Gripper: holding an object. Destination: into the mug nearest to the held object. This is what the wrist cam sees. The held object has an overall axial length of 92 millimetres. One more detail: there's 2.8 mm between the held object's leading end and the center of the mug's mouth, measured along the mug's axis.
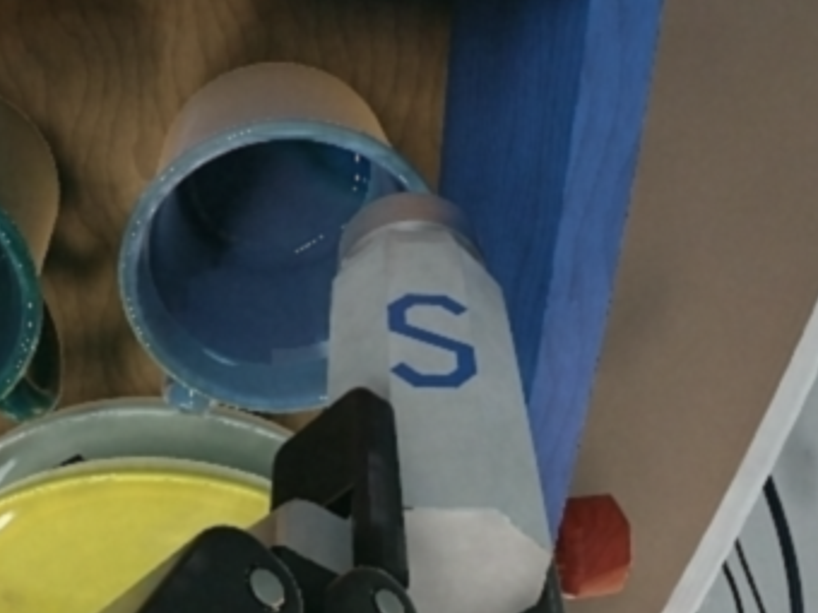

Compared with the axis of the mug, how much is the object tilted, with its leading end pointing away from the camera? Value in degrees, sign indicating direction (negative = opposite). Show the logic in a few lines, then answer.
If it were straight, the object would be seen about 30° from end-on
It's seen about 33° from end-on
Its back end leans 33 - 30 = 3° further from the camera, so its leading end points nearer to the camera
Final answer: -3
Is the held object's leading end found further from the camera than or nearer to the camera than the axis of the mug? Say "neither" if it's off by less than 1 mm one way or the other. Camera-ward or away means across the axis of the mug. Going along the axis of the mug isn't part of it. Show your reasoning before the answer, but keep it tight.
Leading end at (409, 249), mug at (287, 281)
Gap along the axis ≈ 2.8 mm
Pushed straight in, it lands at (407, 244)
Its miss has a component of 7.8 px nearer to the camera
Scale that way ≈ 3.82 px/mm
Offset = 7.8 / 3.82 = 2.0 mm
Final answer: Nearer
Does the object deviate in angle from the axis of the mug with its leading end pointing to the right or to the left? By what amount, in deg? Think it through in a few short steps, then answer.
Leading end at (409, 249)
50 mm back along its center line: (421, 398)
If it were straight, that would be at (457, 379)
The difference has a component of 39.3 px to the left
At about 5.51 px/mm, that's 39.3 / 5.51 = 7.1 mm
Its back end leans asin(7.1 / 50) = 8° that way, so its leading end points to the right
Final answer: 8° right
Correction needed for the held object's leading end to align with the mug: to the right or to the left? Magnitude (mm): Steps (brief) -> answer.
Leading end at (409, 249), mug at (287, 281)
Gap along the axis ≈ 2.8 mm
Pushed straight in, it lands at (407, 244)
Its miss has a component of 126.4 px to the right
Scale that way ≈ 4.4 px/mm
Offset = 126.4 / 4.4 = 28.7 mm
Final answer: 28.7 mm left
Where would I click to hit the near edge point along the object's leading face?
(397, 190)
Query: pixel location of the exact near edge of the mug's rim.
(247, 144)
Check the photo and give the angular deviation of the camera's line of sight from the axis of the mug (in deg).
30
